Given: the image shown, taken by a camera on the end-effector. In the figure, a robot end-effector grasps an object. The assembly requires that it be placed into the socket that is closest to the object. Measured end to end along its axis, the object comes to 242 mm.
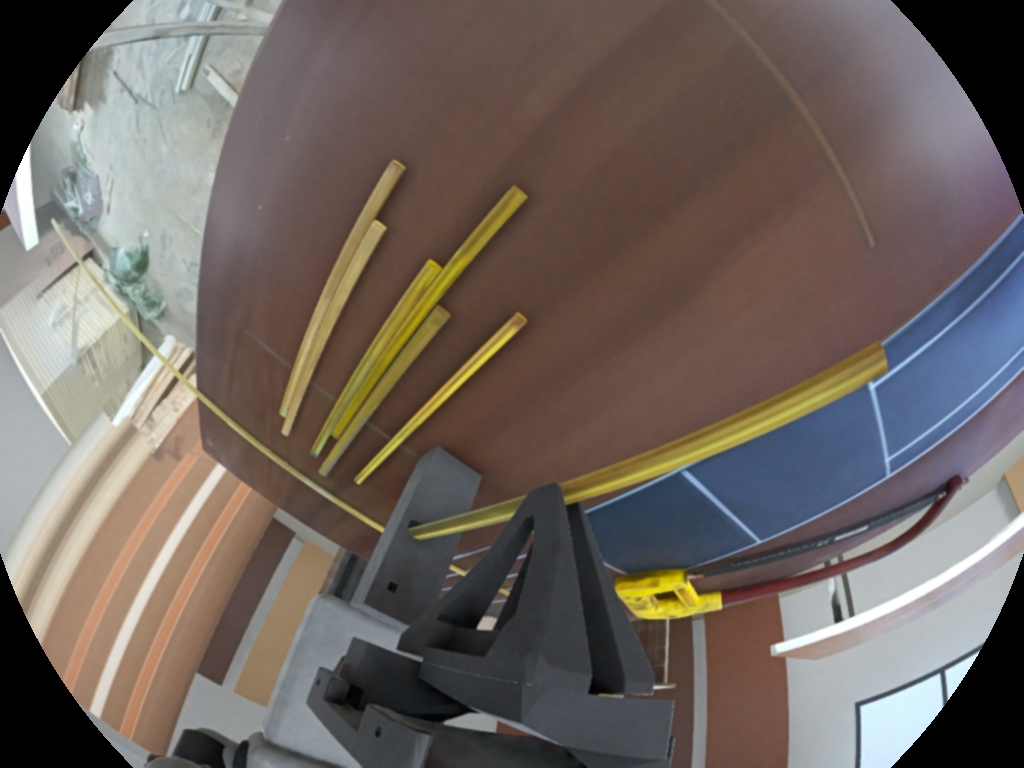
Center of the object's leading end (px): (415, 534)
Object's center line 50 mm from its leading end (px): (457, 524)
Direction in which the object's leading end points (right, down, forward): [-0.65, 0.42, 0.63]
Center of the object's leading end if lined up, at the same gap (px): (418, 527)
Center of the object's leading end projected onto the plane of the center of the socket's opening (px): (414, 534)
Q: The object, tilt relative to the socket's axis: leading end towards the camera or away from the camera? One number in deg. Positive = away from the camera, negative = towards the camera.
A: 2
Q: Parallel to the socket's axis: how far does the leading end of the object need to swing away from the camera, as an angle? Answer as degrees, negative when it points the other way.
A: -2
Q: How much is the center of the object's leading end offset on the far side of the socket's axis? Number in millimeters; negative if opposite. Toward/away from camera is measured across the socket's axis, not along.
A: -4.8
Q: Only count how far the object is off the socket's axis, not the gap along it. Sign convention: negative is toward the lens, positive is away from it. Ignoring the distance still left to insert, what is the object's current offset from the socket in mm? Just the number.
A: -4.8
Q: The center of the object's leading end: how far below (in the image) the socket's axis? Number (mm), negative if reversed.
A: 2.8
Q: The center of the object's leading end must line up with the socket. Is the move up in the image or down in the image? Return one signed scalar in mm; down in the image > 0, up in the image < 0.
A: -2.8
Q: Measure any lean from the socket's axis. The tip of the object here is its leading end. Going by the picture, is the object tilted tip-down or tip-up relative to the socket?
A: tip-up
